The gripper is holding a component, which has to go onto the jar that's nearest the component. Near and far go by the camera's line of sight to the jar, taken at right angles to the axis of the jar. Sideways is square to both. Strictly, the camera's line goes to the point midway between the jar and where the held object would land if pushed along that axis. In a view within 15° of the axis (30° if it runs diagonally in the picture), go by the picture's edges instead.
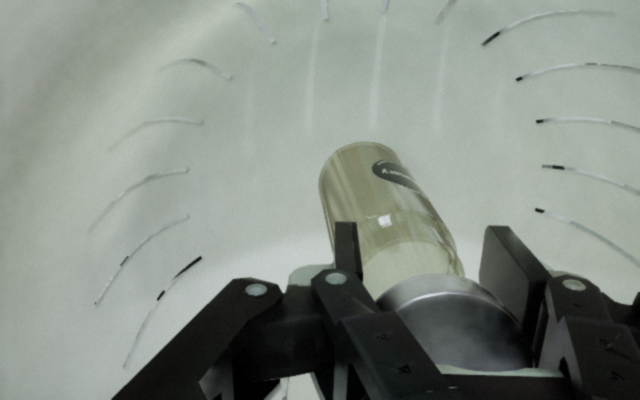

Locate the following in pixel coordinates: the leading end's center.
(435, 351)

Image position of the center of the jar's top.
(408, 288)

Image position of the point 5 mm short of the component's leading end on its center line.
(439, 359)

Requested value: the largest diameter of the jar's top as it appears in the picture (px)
118 px

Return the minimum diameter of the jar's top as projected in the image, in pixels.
95 px

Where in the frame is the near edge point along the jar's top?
(388, 242)

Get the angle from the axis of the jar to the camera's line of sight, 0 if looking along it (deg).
37.8 deg

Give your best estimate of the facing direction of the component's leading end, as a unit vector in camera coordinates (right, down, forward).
[-0.01, -0.16, 0.99]

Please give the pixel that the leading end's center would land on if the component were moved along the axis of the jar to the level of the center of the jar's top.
(407, 287)

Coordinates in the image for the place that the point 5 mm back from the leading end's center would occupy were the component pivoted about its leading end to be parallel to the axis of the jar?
(440, 364)

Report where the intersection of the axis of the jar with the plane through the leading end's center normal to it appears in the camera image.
(435, 352)

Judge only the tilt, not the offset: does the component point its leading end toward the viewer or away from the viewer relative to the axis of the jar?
away

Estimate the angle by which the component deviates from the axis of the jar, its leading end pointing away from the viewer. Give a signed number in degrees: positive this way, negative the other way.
16.6

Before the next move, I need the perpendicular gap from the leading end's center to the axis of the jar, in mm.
0.6 mm
